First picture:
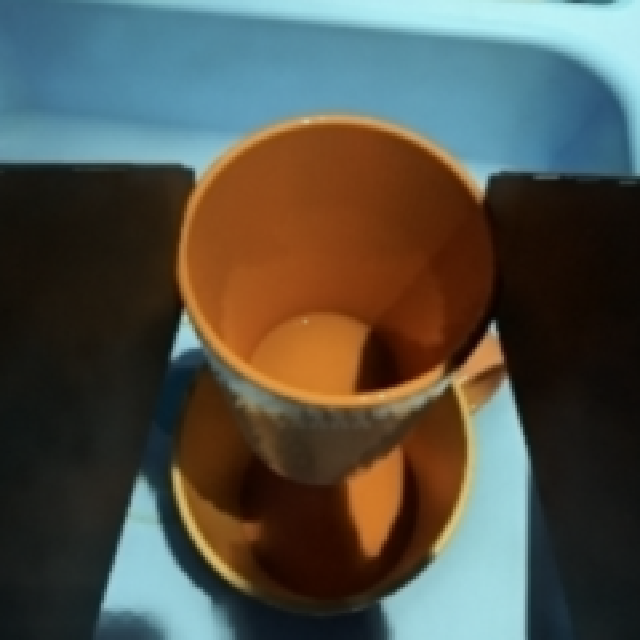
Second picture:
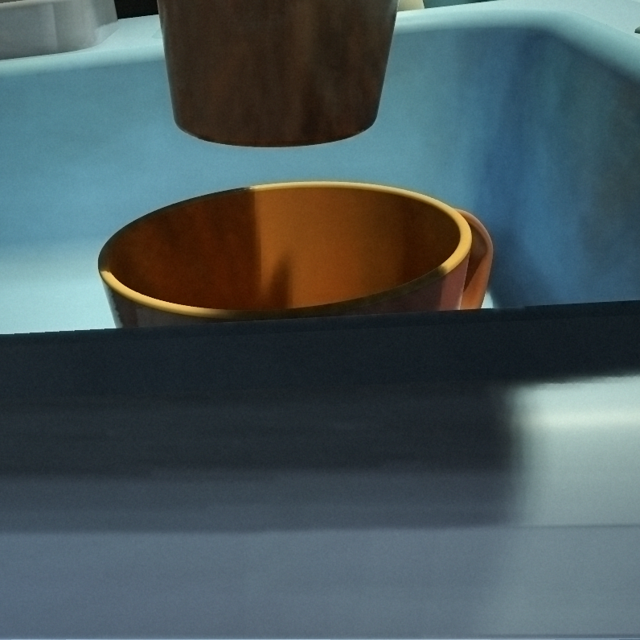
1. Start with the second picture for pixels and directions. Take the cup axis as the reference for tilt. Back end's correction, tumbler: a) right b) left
b

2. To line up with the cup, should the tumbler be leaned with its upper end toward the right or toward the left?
Its upper end should be leaned toward the left.

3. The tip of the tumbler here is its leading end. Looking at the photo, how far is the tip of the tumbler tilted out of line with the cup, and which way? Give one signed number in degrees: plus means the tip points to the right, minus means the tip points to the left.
-4.9°
